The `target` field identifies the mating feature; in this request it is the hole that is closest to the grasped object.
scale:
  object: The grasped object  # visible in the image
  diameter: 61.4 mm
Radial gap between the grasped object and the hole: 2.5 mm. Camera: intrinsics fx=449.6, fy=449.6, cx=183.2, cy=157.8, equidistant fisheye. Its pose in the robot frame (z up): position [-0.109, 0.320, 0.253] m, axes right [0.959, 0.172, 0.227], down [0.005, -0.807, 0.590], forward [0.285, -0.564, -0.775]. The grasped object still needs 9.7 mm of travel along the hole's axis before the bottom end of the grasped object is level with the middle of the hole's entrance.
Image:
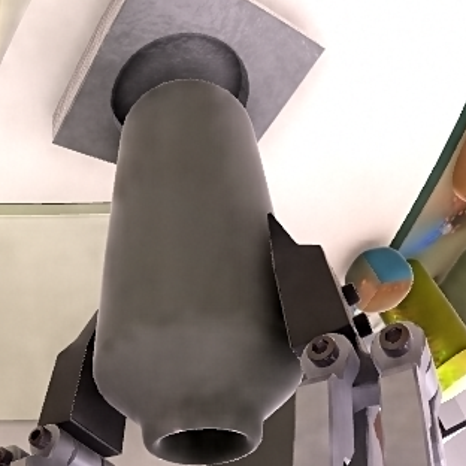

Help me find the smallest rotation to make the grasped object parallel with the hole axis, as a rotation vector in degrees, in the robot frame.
[4, 13, 0]

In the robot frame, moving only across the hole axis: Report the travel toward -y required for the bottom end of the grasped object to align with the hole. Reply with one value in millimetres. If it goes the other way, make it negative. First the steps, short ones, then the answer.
Move to the right ≈ 5.2 mm, along [0.86, 0.50, 0.00]
Move away from the viewer ≈ -15.4 mm, along [0.50, -0.86, 0.00]
y: 5.2 × 0.5 + -15.4 × -0.86 = 15.8 mm
Answer: -15.8

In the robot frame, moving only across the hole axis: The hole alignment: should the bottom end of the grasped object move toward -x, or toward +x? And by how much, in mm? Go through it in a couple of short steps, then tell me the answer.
Move to the right ≈ 5.2 mm, along [0.86, 0.50, 0.00]
Move away from the viewer ≈ -15.4 mm, along [0.50, -0.86, 0.00]
x: 5.2 × 0.86 + -15.4 × 0.5 = -3.2 mm
Answer: 3.2 mm -x

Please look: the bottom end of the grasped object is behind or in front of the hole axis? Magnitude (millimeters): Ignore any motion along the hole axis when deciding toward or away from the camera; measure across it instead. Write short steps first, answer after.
Leading end at (187, 138), hole at (182, 99)
Gap along the axis ≈ 9.7 mm
Pushed straight in, it lands at (182, 127)
Its miss has a component of 26.7 px away from the viewer
Scale that way ≈ 1.74 px/mm
Offset = 26.7 / 1.74 = 15.3 mm
Answer: 15.3 mm behind

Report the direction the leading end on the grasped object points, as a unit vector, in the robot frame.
[0.23, -0.08, -0.97]

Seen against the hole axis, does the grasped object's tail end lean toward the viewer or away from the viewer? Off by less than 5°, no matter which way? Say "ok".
toward

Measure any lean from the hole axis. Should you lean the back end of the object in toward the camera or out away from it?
away

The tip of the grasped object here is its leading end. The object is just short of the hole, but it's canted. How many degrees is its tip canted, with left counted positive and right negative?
-9°

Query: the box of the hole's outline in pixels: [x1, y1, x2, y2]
[111, 32, 249, 156]

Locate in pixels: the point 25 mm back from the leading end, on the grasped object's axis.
(188, 166)

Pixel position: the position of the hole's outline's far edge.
(203, 149)

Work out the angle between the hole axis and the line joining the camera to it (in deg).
32

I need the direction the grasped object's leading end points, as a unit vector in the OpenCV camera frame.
[-0.02, -0.51, 0.86]

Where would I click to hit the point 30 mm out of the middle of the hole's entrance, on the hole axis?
(198, 134)
